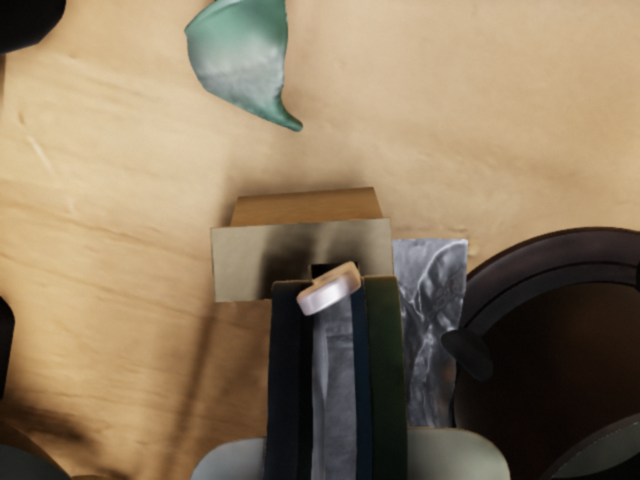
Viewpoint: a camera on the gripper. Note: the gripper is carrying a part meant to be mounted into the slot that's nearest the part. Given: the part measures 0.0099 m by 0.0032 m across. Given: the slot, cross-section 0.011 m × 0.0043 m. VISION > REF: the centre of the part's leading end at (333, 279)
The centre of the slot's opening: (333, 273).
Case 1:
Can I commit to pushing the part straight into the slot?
Not yet. Turn the part 25 degrees clockwise, as seen from its back end. Then slide it straight in.
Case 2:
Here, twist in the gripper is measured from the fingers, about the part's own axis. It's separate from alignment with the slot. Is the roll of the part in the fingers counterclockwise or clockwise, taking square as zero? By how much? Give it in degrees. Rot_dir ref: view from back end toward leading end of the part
counterclockwise, 25 degrees
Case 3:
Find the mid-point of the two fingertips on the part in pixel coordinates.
(337, 302)
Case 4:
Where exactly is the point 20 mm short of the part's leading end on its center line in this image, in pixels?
(328, 292)
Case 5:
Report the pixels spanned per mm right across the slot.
4.7
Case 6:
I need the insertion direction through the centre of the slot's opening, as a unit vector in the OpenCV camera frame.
[0.04, -0.02, 1.00]
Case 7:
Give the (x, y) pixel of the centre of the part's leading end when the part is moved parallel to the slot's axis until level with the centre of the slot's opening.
(334, 271)
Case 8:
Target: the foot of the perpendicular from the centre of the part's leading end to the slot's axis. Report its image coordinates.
(332, 281)
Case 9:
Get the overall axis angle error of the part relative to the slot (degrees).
2 degrees
